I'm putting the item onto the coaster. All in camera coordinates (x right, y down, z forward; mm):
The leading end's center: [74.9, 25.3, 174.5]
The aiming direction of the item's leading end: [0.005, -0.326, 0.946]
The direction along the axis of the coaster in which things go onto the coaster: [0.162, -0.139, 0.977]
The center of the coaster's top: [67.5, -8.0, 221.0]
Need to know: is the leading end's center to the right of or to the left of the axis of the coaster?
Right
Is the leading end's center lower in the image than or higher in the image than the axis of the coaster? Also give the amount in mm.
Lower, 26.5 mm
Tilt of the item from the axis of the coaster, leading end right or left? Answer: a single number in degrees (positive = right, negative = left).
-9
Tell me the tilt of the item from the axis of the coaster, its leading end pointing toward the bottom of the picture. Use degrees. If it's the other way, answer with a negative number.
-11
